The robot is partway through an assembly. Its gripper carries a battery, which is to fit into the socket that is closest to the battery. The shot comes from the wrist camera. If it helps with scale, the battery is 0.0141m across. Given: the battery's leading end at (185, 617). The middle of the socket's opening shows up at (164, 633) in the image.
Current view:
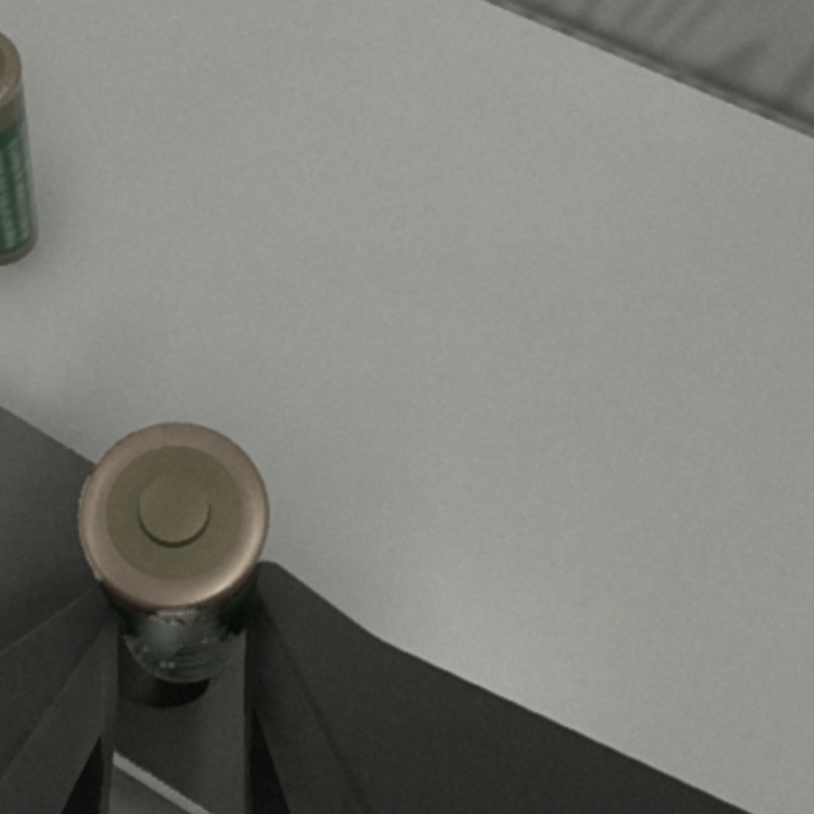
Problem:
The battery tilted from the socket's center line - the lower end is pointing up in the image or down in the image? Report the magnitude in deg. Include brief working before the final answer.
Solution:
Lower end at (185, 617)
50 mm back along its center line: (174, 508)
If it were straight, that would be at (230, 513)
The difference has a component of 4.2 px up in the image
At about 13.65 px/mm, that's 4.2 / 13.65 = 0.3 mm
Its tail end leans asin(0.3 / 50) = 0° that way
So: 0 deg
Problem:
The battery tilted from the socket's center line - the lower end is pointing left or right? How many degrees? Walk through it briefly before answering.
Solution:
Lower end at (185, 617)
50 mm back along its center line: (174, 508)
If it were straight, that would be at (230, 513)
The difference has a component of 56.0 px left
At about 13.76 px/mm, that's 56.0 / 13.76 = 4.1 mm
Its tail end leans asin(4.1 / 50) = 5° that way, so its lower end points right
So: right, 5 deg
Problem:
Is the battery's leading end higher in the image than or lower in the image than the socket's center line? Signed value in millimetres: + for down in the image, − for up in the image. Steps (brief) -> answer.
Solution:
Lower end at (185, 617), socket at (164, 633)
Gap along the axis ≈ 12.0 mm
Pushed straight in, it lands at (178, 632)
Its miss has a component of 1.3 px up in the image
Scale that way ≈ 8.49 px/mm
Offset = 1.3 / 8.49 = 0.2 mm
So: -0.2
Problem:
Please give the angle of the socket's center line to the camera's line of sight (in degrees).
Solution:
8 deg
